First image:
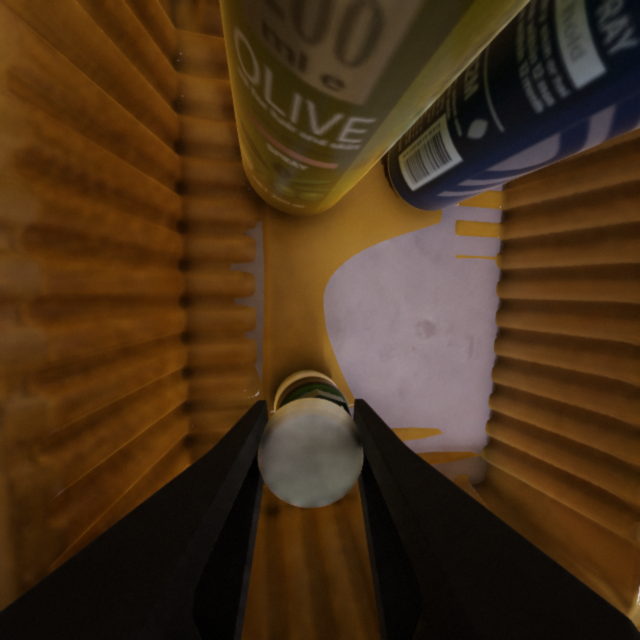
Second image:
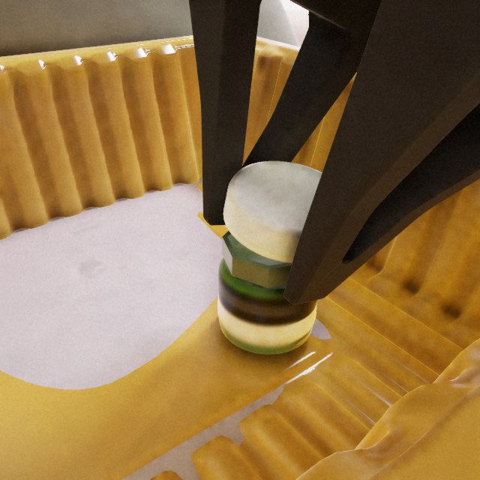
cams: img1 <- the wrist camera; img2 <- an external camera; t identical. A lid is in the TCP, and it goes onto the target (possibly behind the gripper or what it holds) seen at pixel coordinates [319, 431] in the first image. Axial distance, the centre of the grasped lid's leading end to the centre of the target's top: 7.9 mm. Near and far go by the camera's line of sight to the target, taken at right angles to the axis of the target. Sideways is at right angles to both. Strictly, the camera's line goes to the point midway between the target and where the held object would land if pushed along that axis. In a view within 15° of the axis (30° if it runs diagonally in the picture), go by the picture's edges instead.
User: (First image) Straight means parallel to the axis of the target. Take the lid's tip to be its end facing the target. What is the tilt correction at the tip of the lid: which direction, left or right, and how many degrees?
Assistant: Left, 11°
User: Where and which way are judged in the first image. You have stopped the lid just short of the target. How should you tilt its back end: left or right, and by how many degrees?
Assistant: Right, 11°
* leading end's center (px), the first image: x=311, y=444
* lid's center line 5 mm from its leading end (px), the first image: x=310, y=453
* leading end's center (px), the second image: x=284, y=221
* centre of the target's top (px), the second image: x=271, y=239
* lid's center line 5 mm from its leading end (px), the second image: x=289, y=206
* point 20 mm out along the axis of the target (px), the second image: x=274, y=173
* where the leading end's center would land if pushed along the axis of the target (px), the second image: x=283, y=246
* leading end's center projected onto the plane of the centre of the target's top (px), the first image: x=307, y=433
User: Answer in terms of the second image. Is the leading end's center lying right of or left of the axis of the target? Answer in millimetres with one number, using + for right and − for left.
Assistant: 3
